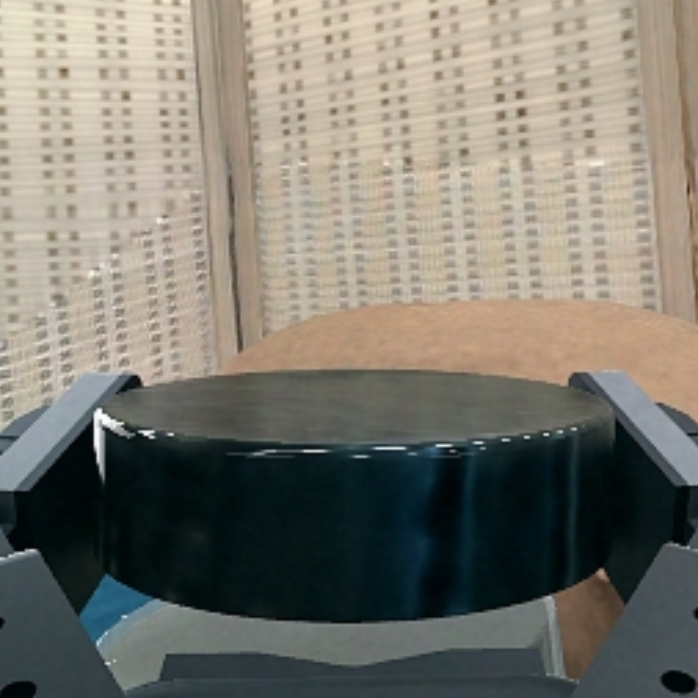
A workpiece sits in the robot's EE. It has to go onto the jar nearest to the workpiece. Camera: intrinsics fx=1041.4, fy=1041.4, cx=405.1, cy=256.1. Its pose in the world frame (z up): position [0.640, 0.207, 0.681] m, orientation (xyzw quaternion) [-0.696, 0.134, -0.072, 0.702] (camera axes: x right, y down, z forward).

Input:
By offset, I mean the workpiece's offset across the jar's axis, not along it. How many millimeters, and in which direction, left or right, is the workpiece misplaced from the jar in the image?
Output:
4.8 mm, right
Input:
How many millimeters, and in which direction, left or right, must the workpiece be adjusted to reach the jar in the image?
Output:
4.8 mm, left
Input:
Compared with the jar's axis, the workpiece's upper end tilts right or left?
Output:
right
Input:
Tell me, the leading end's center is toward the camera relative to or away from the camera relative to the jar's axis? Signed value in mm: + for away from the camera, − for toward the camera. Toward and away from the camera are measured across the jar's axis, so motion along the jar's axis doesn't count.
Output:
2.6
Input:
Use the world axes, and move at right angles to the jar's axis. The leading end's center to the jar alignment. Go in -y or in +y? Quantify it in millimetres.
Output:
-y, 1.5 mm
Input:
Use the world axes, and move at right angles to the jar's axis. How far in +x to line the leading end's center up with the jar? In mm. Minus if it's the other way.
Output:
-5.2
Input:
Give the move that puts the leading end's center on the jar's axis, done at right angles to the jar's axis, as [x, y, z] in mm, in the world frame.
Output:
[-5.2, -1.5, 0.0]
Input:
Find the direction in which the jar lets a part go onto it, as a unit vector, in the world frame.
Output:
[0.00, 0.00, -1.00]
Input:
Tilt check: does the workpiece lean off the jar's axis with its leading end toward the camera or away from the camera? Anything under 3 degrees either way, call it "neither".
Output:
neither
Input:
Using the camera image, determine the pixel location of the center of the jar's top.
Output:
(325, 615)
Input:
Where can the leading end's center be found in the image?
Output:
(356, 532)
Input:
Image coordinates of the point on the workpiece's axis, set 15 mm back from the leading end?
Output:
(356, 416)
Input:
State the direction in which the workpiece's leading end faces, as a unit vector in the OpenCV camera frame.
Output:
[0.00, 1.00, 0.01]
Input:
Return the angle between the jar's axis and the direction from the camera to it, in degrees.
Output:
71 degrees
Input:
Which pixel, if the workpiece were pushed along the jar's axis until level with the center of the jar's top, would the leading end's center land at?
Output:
(362, 604)
